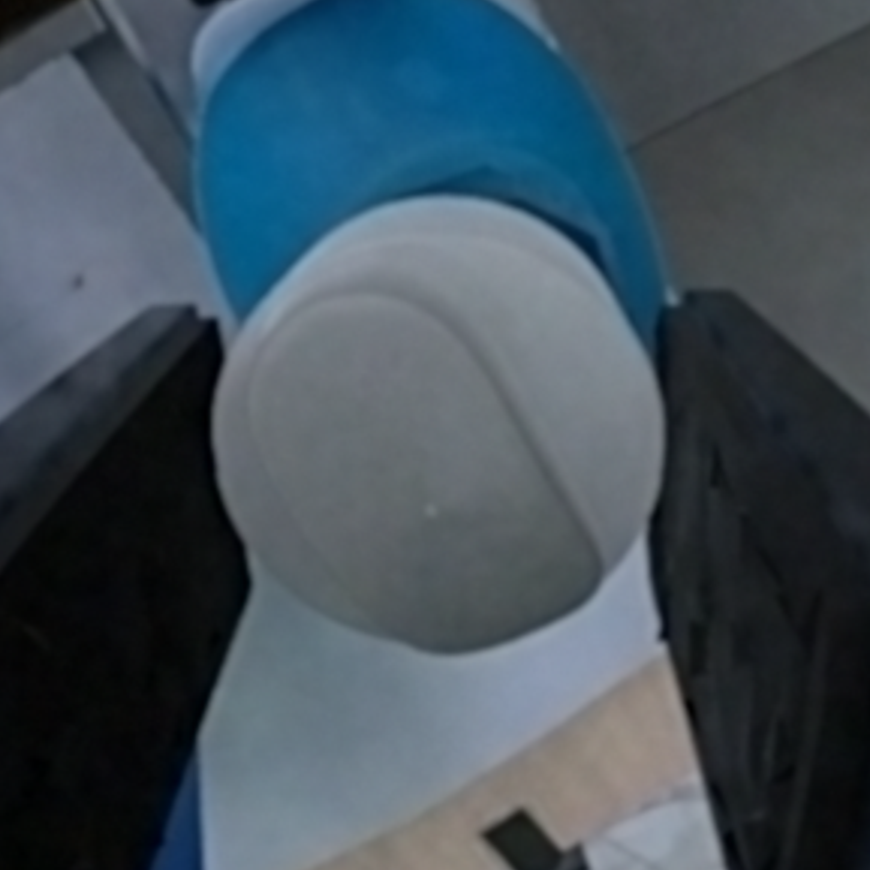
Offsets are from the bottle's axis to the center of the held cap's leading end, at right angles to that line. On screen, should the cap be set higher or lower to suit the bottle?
higher
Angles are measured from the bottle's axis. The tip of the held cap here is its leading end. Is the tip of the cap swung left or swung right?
It's swung right.
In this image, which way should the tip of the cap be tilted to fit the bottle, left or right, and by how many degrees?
Left, 15 degrees
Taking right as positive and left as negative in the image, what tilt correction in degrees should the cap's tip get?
-15°
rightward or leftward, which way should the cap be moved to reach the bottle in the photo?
rightward
